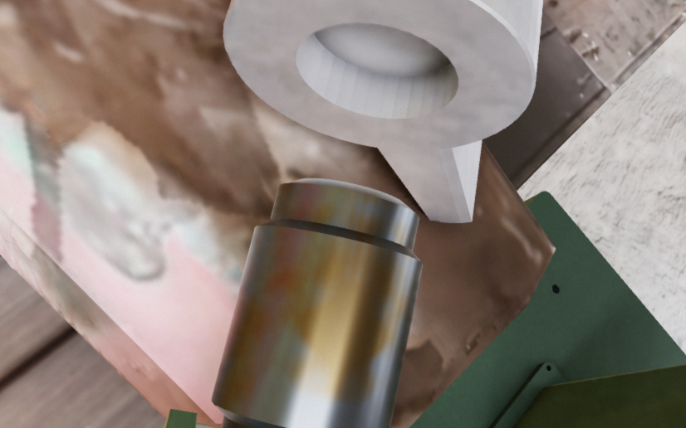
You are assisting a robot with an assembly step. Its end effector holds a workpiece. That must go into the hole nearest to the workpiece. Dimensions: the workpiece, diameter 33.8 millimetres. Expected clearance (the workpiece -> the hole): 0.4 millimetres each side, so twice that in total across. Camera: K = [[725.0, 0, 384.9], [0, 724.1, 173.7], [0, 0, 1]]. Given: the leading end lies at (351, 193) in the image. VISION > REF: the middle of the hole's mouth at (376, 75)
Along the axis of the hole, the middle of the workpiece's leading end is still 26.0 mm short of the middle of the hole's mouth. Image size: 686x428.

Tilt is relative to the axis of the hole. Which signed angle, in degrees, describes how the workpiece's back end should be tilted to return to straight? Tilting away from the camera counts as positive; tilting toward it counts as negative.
-13°
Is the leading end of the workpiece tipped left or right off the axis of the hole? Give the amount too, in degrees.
Right, 1 degree
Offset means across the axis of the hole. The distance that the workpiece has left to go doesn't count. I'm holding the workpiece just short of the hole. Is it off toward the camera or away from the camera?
It's off away from the camera.
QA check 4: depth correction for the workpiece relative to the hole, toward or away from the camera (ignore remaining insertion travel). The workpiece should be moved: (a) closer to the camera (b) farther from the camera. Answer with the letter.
a
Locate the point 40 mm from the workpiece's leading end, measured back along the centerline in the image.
(305, 395)
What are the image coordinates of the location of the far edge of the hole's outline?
(368, 115)
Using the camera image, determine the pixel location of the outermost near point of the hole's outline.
(387, 25)
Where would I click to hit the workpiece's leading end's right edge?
(416, 208)
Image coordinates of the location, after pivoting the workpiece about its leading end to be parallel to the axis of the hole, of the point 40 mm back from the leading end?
(309, 395)
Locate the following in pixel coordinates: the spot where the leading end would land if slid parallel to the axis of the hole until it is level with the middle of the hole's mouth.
(373, 87)
